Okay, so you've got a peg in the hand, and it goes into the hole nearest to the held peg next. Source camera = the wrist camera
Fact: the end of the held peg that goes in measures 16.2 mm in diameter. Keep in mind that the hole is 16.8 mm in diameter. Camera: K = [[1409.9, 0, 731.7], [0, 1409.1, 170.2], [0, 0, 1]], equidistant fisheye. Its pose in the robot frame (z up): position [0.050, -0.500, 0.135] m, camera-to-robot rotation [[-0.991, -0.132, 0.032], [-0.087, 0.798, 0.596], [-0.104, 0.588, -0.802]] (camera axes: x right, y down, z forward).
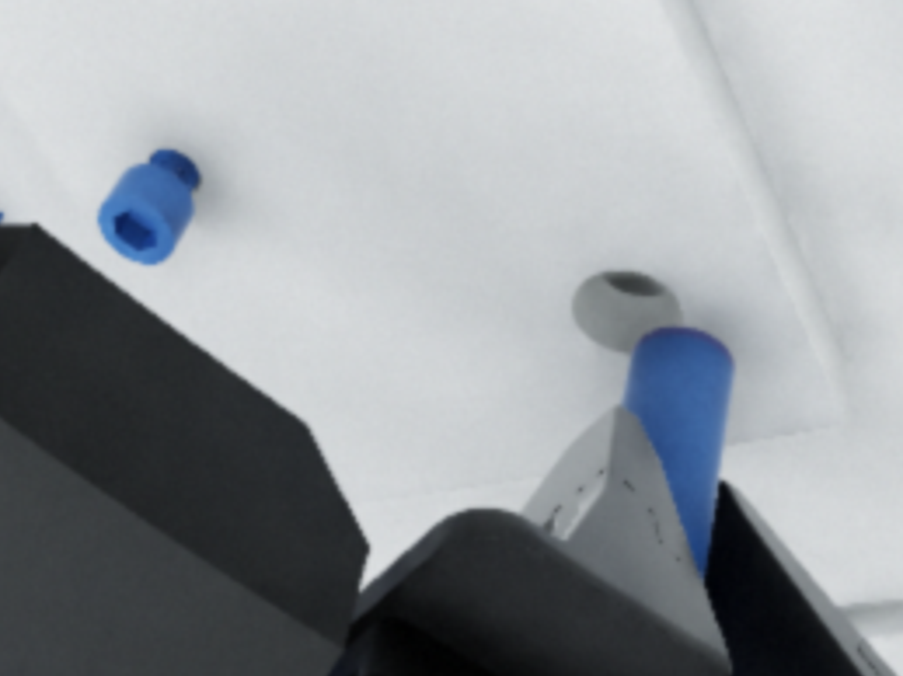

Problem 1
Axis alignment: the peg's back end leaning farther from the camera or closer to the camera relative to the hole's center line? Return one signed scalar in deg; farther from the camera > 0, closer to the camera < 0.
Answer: -0.7

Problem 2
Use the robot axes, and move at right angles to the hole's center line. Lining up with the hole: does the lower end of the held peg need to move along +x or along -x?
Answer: +x

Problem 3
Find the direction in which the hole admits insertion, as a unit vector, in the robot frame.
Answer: [0.00, 0.00, -1.00]

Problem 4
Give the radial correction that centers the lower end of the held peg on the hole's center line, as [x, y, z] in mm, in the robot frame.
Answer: [9.2, -6.8, 0.0]

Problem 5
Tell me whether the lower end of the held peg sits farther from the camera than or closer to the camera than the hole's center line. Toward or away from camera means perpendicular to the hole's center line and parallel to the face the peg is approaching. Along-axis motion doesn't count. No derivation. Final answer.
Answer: Farther

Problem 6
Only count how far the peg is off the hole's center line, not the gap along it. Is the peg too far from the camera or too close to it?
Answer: Too far from the camera, by 5.8 mm.

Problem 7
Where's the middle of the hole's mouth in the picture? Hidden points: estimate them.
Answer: (627, 314)

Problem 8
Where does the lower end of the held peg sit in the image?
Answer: (683, 363)

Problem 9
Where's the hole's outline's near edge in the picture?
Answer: (635, 272)

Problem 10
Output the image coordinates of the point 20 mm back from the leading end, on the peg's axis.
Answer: (663, 458)

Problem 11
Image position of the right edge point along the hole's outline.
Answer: (682, 325)

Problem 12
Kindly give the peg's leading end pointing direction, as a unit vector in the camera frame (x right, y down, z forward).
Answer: [0.11, -0.58, 0.81]

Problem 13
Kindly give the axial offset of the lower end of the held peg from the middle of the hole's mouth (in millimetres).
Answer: 1.9 mm

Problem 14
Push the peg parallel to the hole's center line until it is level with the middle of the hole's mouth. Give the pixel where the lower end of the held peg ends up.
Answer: (684, 354)
